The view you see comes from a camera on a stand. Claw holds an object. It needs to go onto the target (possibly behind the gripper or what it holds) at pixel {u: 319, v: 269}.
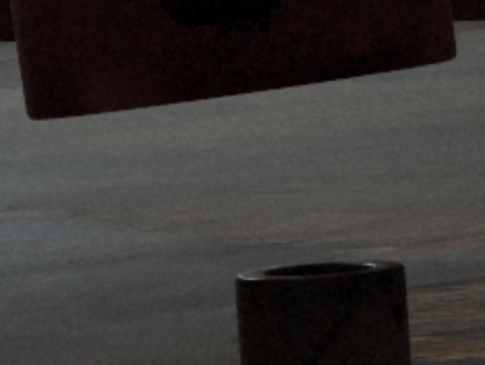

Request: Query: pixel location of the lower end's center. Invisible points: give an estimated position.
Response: (242, 89)
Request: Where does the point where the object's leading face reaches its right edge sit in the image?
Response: (457, 58)
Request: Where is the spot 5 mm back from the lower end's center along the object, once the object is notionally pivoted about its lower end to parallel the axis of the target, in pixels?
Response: (240, 58)
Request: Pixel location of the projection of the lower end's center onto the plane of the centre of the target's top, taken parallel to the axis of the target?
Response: (255, 272)
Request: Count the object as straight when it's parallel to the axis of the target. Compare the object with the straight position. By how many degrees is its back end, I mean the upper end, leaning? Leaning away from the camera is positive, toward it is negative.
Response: +2°
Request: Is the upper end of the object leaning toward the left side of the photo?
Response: Yes
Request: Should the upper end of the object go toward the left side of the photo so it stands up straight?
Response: No
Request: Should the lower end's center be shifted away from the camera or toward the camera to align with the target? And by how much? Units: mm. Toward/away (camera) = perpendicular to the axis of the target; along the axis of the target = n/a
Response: Unclear from this view: probably between 5.0 mm toward and 10.0 mm away. A closer look or another angle would help.
